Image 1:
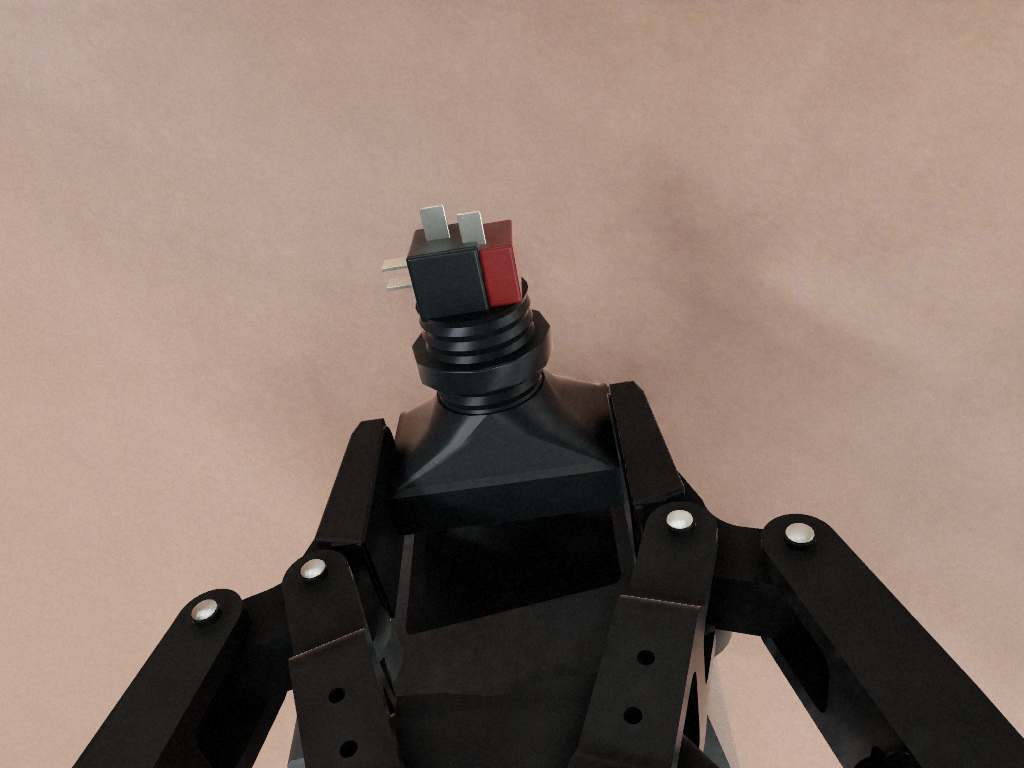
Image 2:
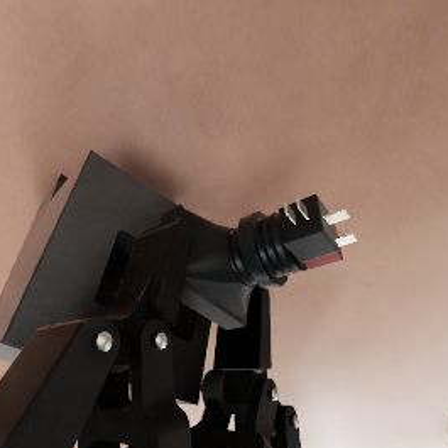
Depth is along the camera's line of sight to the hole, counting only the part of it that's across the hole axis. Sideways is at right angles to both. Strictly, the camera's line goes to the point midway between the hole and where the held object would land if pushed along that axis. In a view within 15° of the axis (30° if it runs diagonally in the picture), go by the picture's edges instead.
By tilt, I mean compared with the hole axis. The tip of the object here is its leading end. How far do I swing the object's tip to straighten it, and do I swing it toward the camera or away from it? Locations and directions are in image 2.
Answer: 14°, away from the camera
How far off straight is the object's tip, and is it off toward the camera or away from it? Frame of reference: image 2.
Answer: 14°, toward the camera
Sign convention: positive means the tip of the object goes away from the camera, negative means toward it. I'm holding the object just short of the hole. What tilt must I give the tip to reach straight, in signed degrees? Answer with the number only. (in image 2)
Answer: 14
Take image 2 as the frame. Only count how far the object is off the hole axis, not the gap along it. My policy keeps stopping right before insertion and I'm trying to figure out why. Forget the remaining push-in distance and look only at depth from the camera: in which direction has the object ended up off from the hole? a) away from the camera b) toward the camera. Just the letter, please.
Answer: a
